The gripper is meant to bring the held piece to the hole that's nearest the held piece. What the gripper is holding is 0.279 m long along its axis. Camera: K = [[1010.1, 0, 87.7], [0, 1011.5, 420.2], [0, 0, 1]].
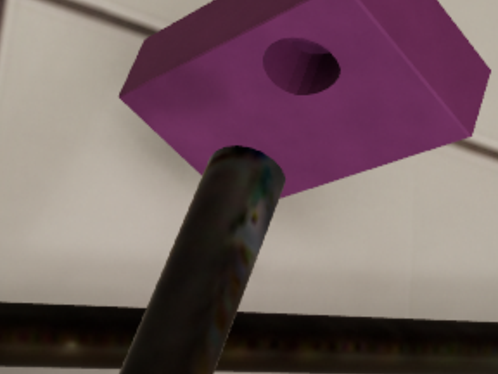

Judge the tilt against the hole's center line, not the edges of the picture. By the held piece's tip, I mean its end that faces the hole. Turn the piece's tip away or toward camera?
toward

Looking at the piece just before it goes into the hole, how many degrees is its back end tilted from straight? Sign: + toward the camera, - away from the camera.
+5°

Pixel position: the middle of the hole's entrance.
x=301, y=67

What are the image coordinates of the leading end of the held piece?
x=246, y=175

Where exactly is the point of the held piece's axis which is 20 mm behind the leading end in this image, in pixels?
x=220, y=240

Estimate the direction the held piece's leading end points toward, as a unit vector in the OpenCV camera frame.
[0.36, -0.83, 0.43]

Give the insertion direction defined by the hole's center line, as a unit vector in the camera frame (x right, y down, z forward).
[0.36, -0.87, 0.35]

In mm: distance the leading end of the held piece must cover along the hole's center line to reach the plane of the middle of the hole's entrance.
35 mm

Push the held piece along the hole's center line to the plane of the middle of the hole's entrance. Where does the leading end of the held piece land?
x=289, y=62

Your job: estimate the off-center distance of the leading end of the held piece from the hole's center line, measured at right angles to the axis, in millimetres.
3
